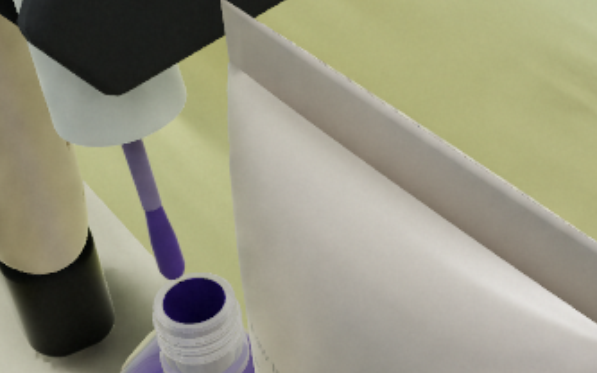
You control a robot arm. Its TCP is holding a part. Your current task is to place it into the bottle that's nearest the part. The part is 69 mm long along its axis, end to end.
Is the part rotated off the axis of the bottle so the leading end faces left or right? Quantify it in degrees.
4° right
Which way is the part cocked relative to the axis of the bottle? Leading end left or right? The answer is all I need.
right
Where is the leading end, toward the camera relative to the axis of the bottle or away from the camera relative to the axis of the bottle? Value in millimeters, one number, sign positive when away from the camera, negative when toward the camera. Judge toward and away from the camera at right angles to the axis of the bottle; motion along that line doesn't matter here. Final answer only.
2.1
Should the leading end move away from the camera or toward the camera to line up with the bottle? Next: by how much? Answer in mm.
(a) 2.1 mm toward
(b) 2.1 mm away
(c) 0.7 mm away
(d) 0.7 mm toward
a
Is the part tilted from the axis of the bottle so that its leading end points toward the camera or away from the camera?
toward
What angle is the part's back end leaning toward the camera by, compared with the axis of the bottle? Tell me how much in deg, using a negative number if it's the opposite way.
-8
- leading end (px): [174, 273]
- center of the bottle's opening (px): [193, 299]
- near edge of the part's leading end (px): [176, 282]
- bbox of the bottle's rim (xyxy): [163, 277, 224, 323]
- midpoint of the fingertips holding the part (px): [22, 33]
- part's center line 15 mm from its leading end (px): [147, 190]
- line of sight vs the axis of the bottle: 43°
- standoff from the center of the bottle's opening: 4.0 mm
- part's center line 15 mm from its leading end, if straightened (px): [157, 197]
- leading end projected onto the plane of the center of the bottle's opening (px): [178, 292]
